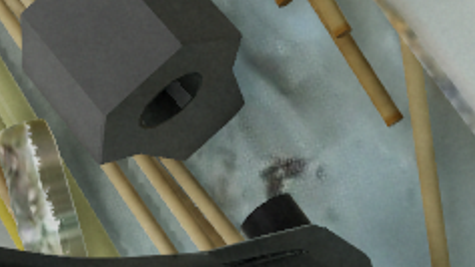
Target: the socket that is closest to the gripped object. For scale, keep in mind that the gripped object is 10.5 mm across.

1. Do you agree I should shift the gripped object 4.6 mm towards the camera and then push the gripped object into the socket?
No. Swing the gripped object's tail end 4.0° right and 6.1° away from the camera, pivoting on its leading end. Then make that move, and slide it straight in.
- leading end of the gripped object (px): [266, 213]
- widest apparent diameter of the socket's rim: 72 px
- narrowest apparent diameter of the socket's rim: 26 px
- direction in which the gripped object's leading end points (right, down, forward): [-0.54, -0.72, 0.44]
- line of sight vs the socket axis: 68.4°
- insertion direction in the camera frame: [-0.62, -0.71, 0.34]

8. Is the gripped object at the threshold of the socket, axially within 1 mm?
no
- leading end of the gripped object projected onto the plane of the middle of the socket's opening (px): [176, 108]
